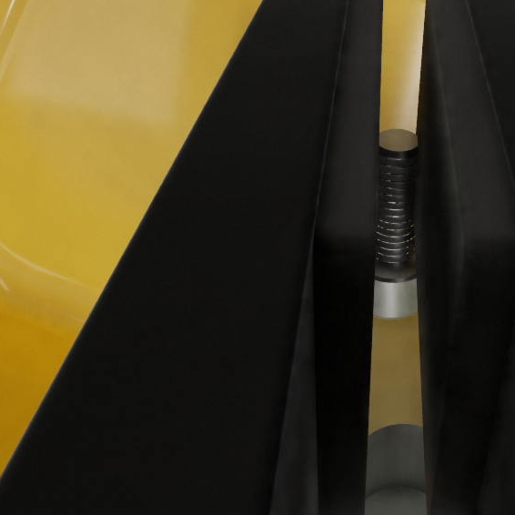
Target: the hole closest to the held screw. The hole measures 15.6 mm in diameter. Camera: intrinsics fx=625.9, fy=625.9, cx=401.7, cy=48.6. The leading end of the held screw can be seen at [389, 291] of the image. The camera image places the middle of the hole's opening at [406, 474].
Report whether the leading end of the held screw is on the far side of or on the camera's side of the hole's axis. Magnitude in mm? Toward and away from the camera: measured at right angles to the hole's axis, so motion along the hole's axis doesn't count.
camera's side, 0.9 mm
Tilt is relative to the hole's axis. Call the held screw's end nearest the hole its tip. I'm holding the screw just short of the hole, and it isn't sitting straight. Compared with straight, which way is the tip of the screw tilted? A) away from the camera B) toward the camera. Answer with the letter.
A
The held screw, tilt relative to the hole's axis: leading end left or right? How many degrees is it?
0°
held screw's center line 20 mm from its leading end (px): [397, 146]
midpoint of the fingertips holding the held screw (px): [399, 86]
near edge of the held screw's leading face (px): [386, 322]
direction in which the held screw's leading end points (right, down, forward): [-0.05, 0.92, 0.38]
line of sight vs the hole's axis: 38°
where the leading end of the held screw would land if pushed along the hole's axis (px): [379, 478]
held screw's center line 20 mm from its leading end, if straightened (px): [398, 138]
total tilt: 5°
